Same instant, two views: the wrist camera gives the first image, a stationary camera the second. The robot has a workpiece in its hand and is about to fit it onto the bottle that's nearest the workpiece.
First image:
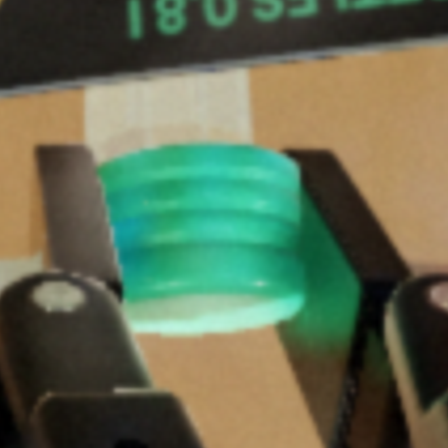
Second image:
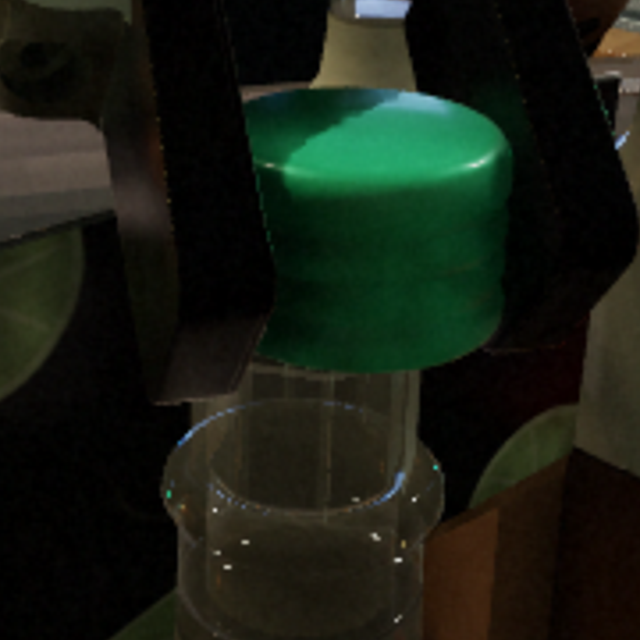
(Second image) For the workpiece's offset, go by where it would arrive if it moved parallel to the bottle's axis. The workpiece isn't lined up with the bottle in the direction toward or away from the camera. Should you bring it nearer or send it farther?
Farther
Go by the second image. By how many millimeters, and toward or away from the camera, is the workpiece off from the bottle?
1.4 mm toward the camera.
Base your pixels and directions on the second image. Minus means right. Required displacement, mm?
3.6 mm
